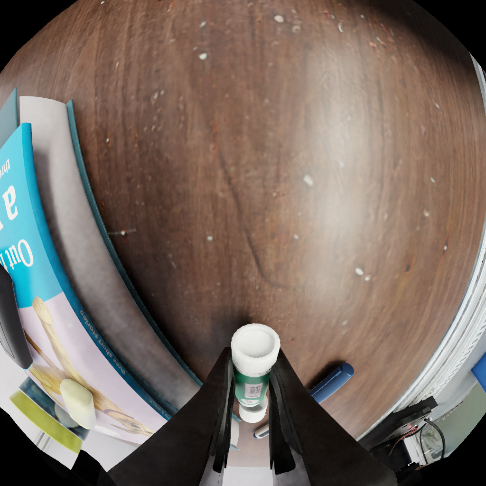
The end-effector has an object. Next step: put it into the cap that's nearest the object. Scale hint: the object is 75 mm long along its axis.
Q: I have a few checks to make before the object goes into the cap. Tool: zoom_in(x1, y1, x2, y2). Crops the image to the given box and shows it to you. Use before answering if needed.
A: zoom_in(200, 320, 310, 430)
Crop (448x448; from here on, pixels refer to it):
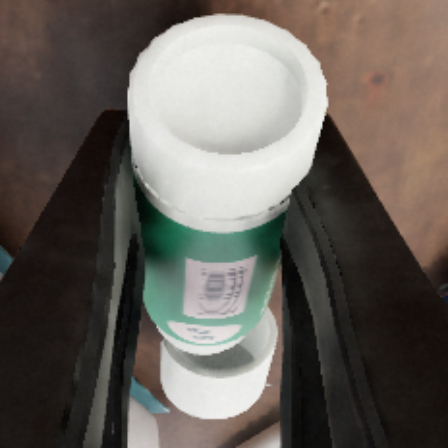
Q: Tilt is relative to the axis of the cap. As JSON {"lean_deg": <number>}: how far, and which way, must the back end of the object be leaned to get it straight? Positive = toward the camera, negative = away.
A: {"lean_deg": -12}
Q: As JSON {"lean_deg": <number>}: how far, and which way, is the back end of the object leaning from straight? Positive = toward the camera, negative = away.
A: {"lean_deg": 12}
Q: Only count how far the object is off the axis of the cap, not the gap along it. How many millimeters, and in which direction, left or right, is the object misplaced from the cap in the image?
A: 3.0 mm, left
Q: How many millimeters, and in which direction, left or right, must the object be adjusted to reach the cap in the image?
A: 3.0 mm, right
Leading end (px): (203, 316)
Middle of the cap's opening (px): (219, 329)
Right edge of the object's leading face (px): (248, 319)
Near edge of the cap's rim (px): (215, 371)
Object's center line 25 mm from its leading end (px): (209, 267)
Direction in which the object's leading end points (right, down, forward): [-0.01, 0.87, 0.49]
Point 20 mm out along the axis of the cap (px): (227, 272)
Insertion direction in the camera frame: [-0.02, 0.95, 0.31]
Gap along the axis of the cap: 4.4 mm
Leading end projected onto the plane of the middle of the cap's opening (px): (202, 327)
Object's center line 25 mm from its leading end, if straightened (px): (210, 238)
